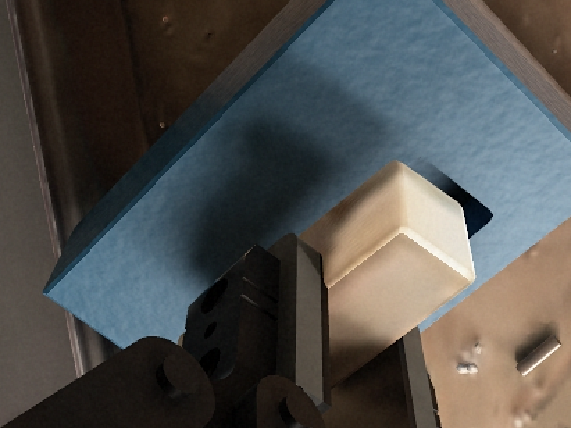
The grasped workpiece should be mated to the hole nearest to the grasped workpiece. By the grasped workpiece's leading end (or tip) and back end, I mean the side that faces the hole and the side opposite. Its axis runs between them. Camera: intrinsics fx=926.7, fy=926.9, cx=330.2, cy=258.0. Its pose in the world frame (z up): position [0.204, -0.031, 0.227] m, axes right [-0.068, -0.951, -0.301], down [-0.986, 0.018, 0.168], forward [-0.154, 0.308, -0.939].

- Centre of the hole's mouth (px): (344, 283)
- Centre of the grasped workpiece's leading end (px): (312, 276)
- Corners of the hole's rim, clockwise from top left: (203, 342), (422, 149), (497, 218), (277, 396)
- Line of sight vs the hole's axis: 34 degrees
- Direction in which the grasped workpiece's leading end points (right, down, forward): [-0.01, -0.63, 0.78]
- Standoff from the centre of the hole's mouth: 12.6 mm
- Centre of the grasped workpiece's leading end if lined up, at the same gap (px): (343, 320)
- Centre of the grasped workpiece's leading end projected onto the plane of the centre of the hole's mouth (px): (314, 240)
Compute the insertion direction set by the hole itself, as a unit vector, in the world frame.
[0.40, 0.23, -0.89]
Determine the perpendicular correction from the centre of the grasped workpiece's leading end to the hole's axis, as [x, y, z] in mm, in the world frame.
[-9.6, -3.7, -5.3]
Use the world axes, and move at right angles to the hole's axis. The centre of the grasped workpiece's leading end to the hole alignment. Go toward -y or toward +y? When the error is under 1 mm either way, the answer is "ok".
-y
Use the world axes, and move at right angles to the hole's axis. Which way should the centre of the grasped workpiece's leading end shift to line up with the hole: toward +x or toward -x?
-x
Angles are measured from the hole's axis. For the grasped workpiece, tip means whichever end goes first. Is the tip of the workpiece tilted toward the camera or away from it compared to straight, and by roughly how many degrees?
Toward the camera, 7°
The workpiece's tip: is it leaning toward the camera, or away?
toward
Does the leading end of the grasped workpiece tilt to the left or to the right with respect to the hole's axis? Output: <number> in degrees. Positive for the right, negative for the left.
-1
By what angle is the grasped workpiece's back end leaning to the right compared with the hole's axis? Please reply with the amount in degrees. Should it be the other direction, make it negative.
1
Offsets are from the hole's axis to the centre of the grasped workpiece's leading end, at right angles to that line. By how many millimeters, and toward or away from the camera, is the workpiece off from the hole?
9.9 mm toward the camera.
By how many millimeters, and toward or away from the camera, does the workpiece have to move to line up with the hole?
9.9 mm away from the camera.
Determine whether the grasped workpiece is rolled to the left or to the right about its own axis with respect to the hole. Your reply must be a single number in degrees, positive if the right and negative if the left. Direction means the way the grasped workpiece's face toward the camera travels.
0
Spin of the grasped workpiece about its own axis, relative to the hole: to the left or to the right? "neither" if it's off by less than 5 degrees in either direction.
neither
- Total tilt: 7 degrees
